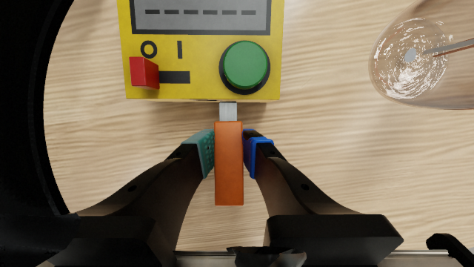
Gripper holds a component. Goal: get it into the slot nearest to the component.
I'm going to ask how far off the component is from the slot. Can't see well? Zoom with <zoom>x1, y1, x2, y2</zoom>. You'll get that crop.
<zoom>160, 70, 280, 190</zoom>
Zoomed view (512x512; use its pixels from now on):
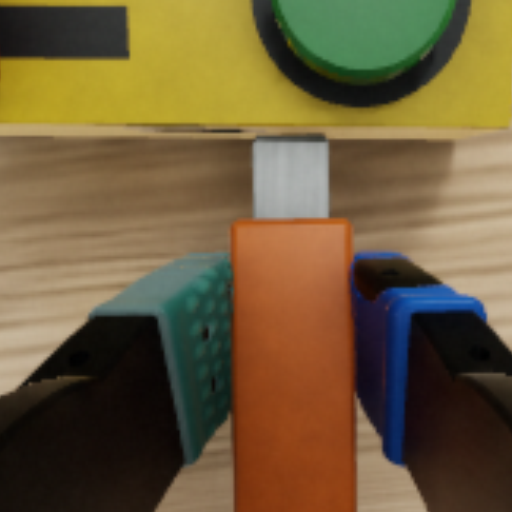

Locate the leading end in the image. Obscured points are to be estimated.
[291, 136]

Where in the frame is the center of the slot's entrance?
[199, 130]

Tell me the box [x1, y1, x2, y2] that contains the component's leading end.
[251, 132, 329, 140]

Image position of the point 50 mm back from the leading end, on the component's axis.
[295, 438]

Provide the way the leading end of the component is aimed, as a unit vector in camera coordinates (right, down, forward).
[-0.01, -1.00, 0.02]

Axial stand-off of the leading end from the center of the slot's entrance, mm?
1 mm

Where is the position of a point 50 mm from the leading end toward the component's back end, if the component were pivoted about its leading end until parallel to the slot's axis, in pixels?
[291, 423]

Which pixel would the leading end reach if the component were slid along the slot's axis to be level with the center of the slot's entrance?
[291, 127]

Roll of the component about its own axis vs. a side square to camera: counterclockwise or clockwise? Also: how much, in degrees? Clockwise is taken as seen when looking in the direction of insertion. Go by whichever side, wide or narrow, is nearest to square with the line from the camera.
counterclockwise, 4 degrees

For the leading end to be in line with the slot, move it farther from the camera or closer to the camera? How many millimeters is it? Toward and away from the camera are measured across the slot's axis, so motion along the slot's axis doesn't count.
Can't tell exactly from this view: somewhere between 9 mm closer and 18 mm farther. A closer look or another angle would help.

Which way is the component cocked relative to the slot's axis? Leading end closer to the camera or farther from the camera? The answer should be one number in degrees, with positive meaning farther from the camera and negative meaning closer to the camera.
10

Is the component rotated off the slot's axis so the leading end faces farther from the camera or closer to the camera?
farther

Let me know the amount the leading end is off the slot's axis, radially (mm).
19 mm
